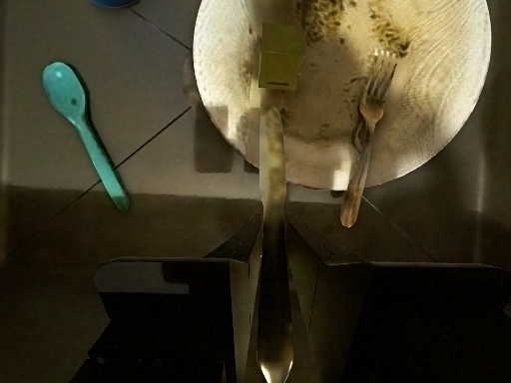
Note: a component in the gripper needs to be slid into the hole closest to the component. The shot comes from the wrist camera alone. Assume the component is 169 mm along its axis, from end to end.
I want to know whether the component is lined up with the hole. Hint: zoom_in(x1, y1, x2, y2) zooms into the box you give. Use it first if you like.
zoom_in(210, 60, 340, 190)
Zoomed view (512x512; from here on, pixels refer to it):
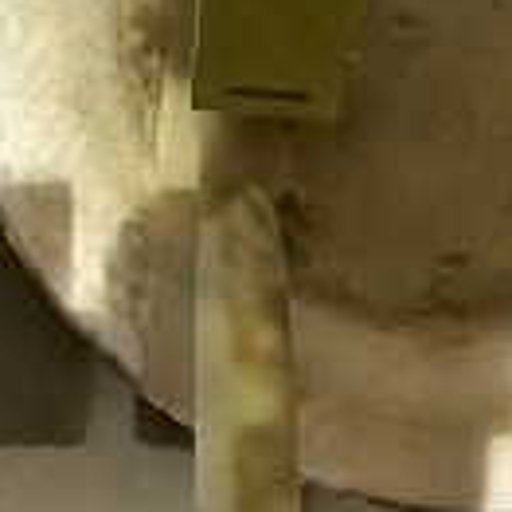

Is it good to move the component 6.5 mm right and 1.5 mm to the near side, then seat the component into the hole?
Yes. It's already straight, so go ahead.

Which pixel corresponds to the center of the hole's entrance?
(268, 94)

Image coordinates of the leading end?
(239, 180)

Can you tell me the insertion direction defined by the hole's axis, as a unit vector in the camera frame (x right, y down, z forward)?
[0.03, -0.91, 0.41]

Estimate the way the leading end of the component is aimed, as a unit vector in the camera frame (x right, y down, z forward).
[0.03, -0.91, 0.41]

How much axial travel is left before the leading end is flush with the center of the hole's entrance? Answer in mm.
23.8 mm

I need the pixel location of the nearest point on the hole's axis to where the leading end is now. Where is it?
(270, 171)
